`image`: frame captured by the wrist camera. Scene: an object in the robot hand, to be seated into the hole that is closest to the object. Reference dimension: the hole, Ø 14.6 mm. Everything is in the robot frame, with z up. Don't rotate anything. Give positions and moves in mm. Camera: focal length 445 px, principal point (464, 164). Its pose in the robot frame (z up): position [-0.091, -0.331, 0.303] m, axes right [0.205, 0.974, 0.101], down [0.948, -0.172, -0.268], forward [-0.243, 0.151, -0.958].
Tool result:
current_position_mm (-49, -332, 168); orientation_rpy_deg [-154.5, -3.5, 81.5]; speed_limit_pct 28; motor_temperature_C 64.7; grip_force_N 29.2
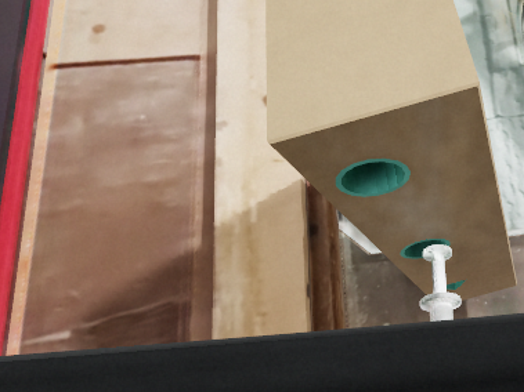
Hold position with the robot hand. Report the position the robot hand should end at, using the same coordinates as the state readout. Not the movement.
(-49, -332, 168)

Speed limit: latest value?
28%
